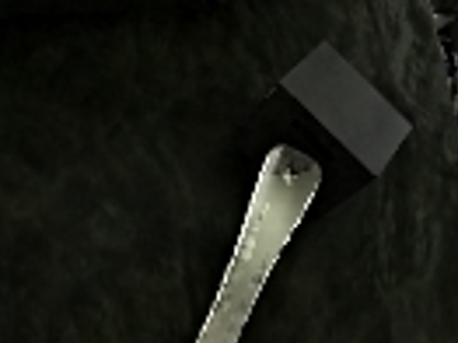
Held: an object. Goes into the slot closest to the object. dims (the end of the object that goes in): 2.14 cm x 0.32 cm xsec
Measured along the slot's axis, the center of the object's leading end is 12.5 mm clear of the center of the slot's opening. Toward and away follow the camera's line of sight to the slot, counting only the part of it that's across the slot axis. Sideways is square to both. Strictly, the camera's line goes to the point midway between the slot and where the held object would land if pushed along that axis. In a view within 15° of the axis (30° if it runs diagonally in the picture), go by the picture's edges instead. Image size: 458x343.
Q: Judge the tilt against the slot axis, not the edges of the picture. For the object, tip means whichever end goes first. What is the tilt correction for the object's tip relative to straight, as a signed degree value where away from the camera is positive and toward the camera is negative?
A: -12°

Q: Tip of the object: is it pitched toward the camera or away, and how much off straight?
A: Away, 12°

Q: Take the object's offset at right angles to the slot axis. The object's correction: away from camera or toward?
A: Away from the camera.

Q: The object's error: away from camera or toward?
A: Toward the camera.

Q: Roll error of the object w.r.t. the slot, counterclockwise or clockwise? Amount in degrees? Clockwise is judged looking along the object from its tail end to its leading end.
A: counterclockwise, 11°

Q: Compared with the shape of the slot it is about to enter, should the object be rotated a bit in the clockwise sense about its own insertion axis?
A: Yes

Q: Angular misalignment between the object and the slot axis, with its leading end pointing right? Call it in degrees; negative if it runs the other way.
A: -11

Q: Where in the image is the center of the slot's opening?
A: (313, 140)

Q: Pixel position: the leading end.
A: (299, 153)

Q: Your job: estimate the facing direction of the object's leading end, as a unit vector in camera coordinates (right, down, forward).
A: [0.22, -0.50, 0.84]

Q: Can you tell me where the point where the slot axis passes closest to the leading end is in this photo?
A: (297, 158)

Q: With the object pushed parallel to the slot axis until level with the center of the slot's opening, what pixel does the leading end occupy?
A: (315, 135)
